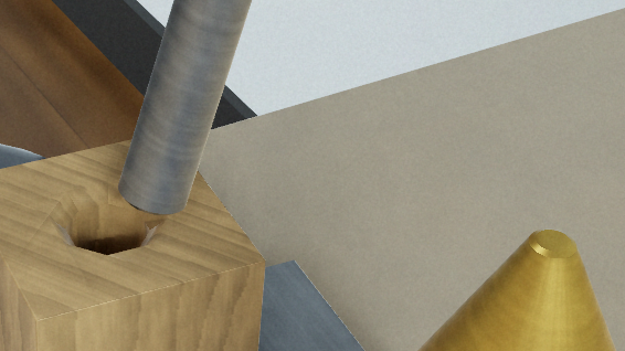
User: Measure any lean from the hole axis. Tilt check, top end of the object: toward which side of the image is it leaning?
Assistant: Right

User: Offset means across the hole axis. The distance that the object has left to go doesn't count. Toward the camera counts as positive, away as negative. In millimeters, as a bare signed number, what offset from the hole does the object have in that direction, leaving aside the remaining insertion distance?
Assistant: 6.9

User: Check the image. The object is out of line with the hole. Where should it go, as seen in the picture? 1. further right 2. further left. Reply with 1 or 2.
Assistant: 2

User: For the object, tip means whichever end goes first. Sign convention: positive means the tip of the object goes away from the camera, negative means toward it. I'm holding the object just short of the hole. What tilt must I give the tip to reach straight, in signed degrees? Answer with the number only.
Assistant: 8
